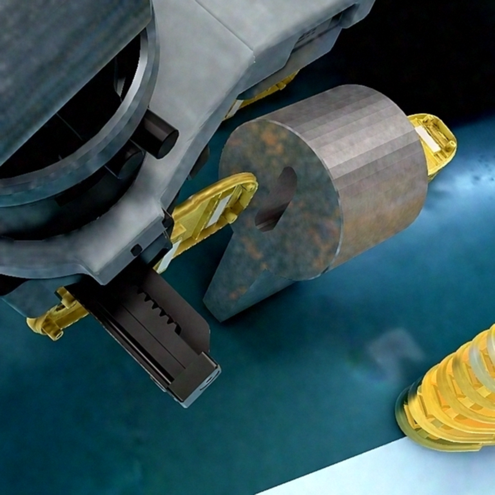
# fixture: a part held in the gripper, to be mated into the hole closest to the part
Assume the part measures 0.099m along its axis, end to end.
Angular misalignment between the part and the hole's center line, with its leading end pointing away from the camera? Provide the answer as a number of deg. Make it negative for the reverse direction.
3
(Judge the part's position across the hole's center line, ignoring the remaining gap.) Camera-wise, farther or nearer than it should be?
Nearer
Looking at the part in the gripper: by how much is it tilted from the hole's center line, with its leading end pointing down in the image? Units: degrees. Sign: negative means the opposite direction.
-5
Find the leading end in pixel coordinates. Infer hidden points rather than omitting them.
(248, 191)
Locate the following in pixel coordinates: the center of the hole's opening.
(276, 202)
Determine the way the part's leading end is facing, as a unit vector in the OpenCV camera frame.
[0.63, -0.42, 0.66]
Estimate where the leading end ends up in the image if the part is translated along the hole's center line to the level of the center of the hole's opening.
(277, 177)
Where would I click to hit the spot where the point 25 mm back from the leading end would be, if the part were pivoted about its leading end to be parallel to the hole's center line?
(196, 214)
